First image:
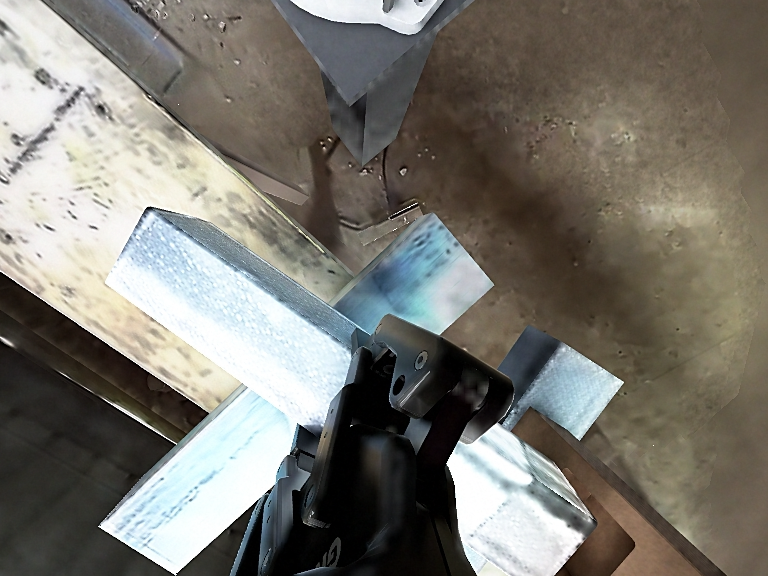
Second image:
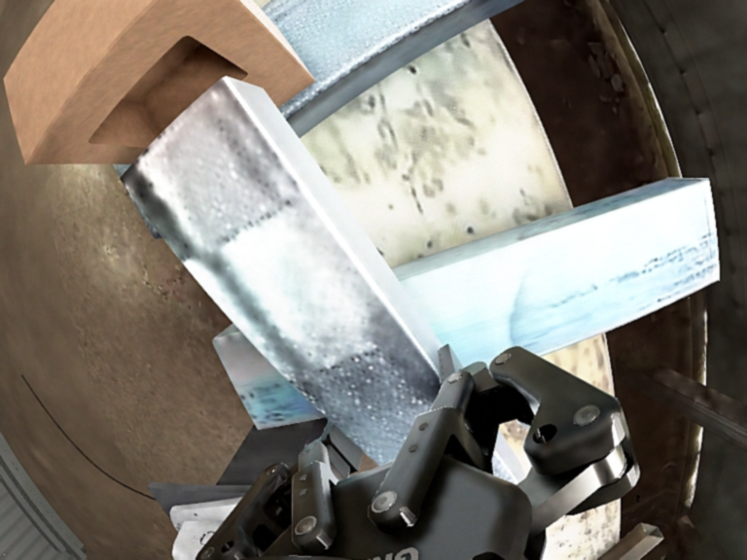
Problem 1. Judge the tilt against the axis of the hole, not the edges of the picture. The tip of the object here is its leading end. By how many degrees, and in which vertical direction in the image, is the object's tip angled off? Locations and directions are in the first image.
6° down
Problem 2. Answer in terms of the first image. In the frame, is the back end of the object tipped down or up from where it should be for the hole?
up
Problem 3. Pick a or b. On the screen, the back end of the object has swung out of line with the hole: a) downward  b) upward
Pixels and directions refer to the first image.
b
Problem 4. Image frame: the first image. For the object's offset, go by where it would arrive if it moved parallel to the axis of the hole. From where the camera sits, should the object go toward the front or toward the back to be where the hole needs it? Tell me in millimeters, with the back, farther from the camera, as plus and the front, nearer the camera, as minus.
-4.5 mm
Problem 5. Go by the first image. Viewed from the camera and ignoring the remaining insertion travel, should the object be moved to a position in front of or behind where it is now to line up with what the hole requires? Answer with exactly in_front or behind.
in_front
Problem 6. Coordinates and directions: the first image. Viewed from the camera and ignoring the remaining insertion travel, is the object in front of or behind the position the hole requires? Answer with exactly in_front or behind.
behind
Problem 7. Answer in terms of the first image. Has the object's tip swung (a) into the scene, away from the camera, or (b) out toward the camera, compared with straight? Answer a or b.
b
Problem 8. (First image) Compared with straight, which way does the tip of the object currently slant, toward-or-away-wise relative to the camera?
Toward the camera
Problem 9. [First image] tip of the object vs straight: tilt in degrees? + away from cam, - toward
-11°
